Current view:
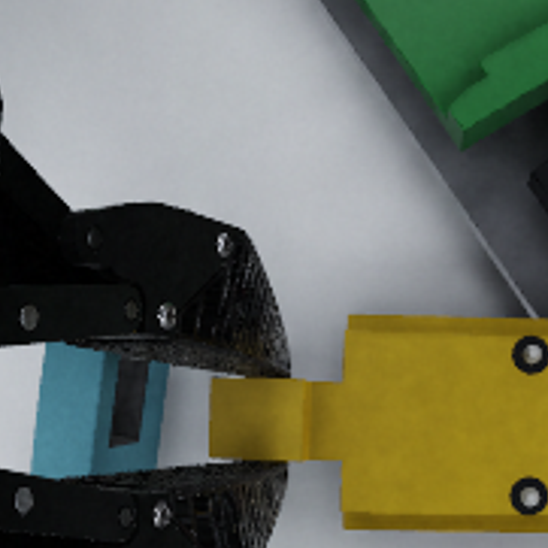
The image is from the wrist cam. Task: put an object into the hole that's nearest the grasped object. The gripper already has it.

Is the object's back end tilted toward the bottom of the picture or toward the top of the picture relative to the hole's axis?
Up

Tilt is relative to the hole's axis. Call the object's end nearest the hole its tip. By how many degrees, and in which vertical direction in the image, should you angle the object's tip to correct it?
7° up

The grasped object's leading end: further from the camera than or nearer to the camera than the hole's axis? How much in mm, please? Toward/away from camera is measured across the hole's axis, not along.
Can't tell exactly from this view: probably between 9.0 mm nearer and 1.0 mm further. A closer look or another angle would help.

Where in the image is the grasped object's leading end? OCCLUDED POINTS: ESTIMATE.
(219, 418)

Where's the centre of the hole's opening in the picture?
(129, 400)

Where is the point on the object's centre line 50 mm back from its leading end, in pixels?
(411, 423)

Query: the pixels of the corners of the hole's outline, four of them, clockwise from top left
(121, 358), (148, 360), (138, 439), (110, 444)

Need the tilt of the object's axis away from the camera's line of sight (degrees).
74°

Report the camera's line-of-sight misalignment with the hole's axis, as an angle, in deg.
69°

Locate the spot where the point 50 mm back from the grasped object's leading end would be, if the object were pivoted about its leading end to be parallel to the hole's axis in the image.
(409, 448)

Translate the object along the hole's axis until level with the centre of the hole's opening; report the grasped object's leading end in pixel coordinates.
(125, 401)
